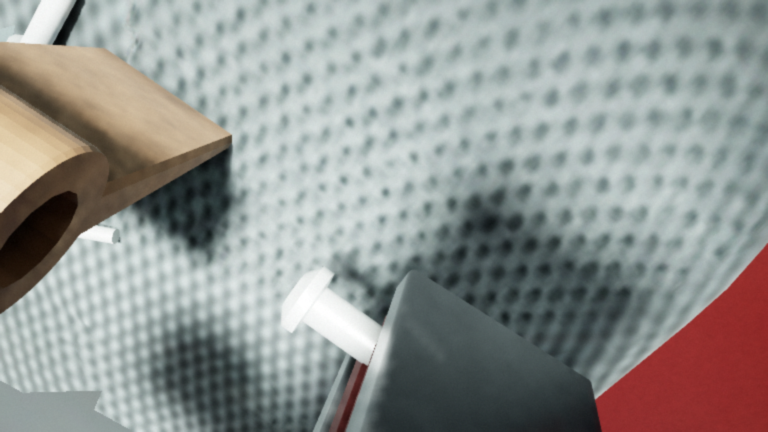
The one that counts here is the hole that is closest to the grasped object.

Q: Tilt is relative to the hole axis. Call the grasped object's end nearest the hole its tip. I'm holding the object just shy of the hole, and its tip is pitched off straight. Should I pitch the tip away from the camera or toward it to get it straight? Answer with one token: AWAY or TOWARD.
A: TOWARD

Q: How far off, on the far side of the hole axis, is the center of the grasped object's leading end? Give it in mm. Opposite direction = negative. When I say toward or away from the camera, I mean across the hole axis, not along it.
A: 7.9

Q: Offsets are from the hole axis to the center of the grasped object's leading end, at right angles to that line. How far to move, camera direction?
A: 7.9 mm toward the camera.
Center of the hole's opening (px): [36, 239]
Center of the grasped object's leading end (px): [294, 289]
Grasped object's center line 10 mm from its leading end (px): [368, 342]
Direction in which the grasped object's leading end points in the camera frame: [-0.82, -0.58, 0.02]
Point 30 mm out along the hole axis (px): [320, 416]
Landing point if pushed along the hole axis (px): [121, 176]
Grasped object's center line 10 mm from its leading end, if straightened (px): [369, 338]
